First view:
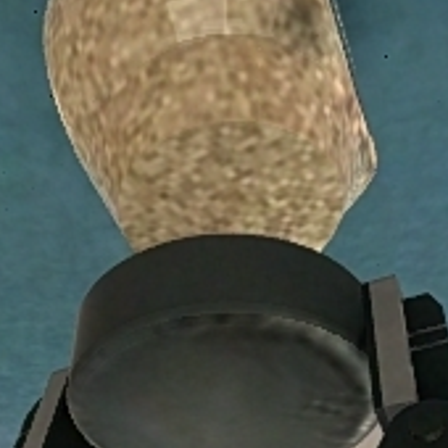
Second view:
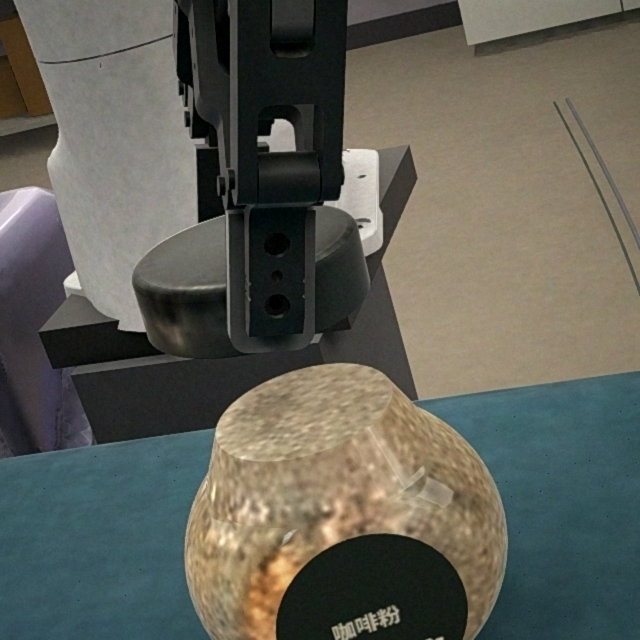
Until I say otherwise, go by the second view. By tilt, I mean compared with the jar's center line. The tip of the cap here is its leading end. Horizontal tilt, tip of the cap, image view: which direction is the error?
Left
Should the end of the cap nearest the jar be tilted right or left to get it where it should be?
right
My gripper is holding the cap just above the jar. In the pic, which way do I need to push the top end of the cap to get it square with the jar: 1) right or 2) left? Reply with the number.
2
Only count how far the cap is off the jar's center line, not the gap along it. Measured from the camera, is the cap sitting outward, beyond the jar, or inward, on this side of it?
Outward
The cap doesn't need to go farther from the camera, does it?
No, it doesn't.
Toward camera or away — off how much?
4.1 mm away from the camera.
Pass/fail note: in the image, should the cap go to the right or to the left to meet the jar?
To the right
